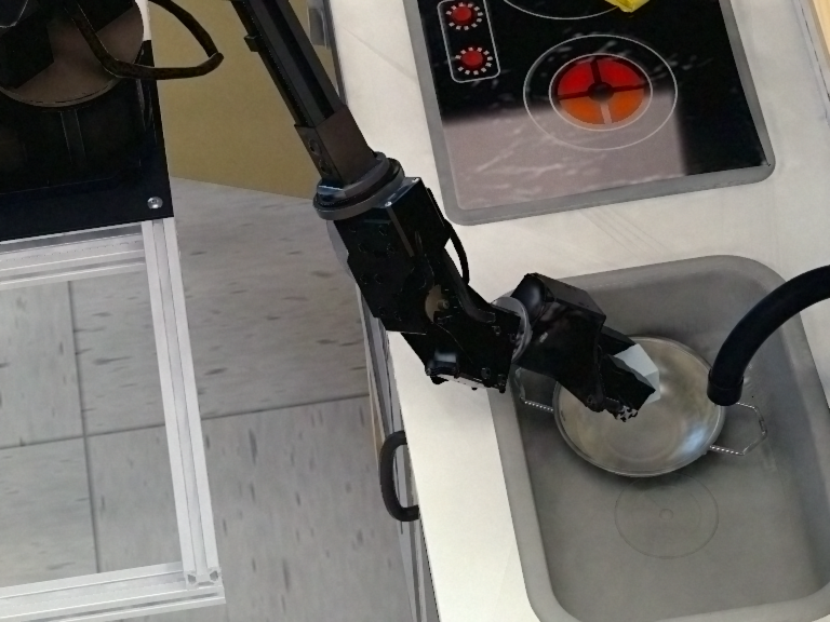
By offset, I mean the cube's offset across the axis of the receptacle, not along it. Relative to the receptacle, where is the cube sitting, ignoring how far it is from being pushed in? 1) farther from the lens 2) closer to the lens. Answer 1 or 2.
2
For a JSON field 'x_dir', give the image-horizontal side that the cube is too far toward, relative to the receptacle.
left
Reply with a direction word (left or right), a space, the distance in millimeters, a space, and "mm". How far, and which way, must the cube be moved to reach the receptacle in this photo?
right 3.5 mm
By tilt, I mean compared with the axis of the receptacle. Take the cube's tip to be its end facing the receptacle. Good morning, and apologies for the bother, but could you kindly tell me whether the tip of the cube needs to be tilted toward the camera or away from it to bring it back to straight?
Away
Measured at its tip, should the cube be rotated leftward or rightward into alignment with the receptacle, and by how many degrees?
Leftward, 5.7°
